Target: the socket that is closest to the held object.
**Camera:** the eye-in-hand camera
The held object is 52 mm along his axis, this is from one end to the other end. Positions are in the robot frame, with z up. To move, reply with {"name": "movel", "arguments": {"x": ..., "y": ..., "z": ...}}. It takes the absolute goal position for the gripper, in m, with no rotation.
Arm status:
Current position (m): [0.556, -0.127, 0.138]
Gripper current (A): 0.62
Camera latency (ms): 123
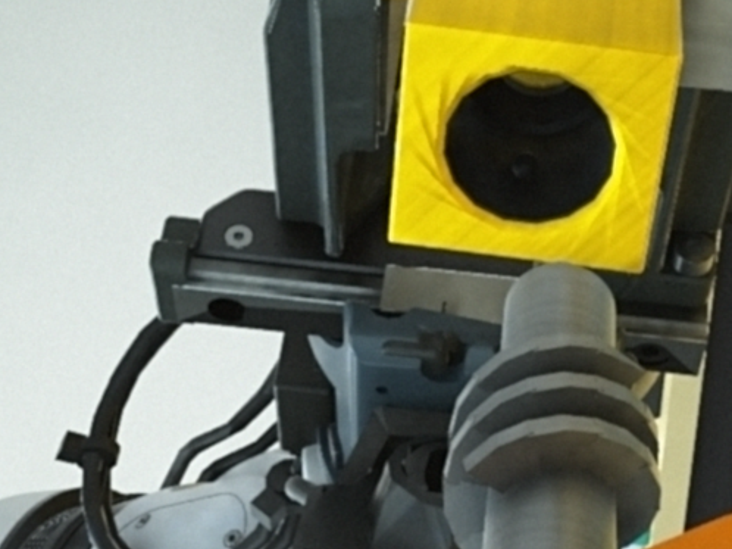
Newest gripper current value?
0.62 A

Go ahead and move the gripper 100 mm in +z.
{"name": "movel", "arguments": {"x": 0.556, "y": -0.127, "z": 0.238}}
